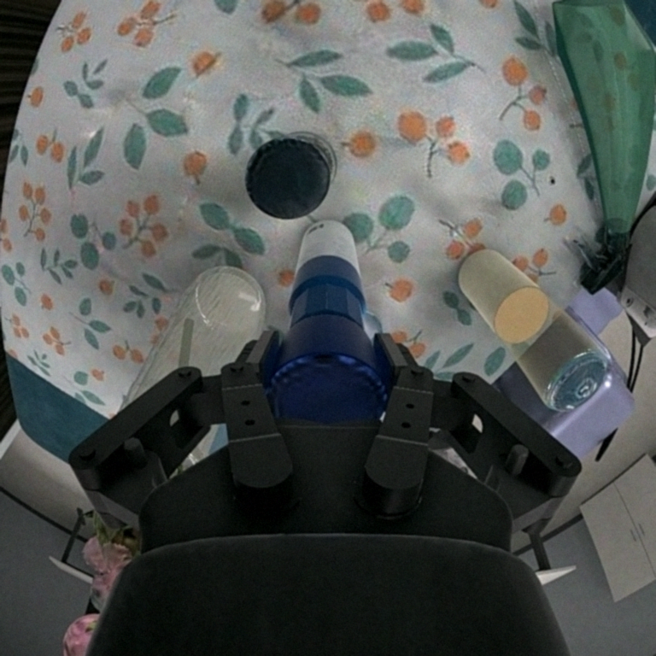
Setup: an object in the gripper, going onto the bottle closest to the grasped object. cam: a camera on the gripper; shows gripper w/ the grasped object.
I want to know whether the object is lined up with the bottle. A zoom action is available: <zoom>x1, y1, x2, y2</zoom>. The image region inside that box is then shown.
<zoom>210, 250, 400, 440</zoom>
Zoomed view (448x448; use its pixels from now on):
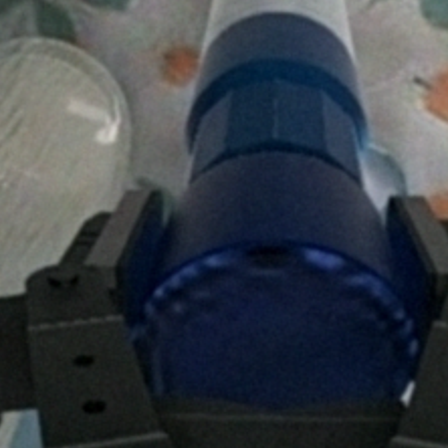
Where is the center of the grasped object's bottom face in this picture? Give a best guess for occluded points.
(274, 250)
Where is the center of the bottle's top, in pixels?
(275, 223)
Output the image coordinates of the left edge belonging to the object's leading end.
(163, 248)
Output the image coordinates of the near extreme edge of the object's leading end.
(276, 151)
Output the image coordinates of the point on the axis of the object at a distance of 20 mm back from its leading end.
(273, 312)
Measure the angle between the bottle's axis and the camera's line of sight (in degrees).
36
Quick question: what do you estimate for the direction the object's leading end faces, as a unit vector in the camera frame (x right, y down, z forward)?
[0.00, -0.49, 0.87]
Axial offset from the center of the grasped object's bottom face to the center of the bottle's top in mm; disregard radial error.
9.2 mm
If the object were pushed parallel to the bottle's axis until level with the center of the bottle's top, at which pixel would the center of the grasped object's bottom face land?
(274, 224)
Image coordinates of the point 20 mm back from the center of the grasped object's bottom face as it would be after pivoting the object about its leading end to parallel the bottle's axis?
(273, 317)
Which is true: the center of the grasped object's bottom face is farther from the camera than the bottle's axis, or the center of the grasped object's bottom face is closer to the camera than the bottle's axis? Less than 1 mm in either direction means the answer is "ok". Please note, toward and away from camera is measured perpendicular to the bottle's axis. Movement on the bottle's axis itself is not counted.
ok
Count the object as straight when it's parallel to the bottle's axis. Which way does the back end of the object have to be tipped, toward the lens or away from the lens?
Away from the lens
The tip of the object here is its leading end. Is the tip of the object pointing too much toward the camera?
No
